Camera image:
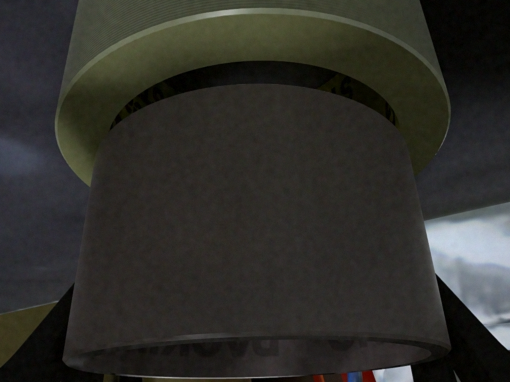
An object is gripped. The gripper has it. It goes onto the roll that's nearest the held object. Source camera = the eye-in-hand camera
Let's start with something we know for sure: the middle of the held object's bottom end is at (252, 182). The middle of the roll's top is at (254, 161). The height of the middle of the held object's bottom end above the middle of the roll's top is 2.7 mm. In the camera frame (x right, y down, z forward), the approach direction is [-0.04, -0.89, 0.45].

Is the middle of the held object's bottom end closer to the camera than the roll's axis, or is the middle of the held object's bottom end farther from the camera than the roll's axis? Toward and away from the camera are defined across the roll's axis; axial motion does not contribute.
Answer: Farther
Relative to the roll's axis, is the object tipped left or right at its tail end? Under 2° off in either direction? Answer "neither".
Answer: neither
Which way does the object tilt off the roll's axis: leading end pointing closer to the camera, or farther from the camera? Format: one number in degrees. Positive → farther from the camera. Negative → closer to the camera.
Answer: 0
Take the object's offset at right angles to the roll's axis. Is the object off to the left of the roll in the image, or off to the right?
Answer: It's off to the left.
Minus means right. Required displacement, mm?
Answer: -1 mm
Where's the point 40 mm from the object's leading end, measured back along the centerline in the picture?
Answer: (256, 328)
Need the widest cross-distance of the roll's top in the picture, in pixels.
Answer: 398 px
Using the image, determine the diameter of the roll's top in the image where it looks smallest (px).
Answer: 218 px
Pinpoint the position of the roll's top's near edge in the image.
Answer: (248, 9)
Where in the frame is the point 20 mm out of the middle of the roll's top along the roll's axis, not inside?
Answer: (257, 230)
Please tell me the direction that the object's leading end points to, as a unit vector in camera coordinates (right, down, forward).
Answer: [-0.03, -0.89, 0.45]
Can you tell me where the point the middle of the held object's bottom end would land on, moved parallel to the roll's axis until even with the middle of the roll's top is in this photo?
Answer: (252, 174)
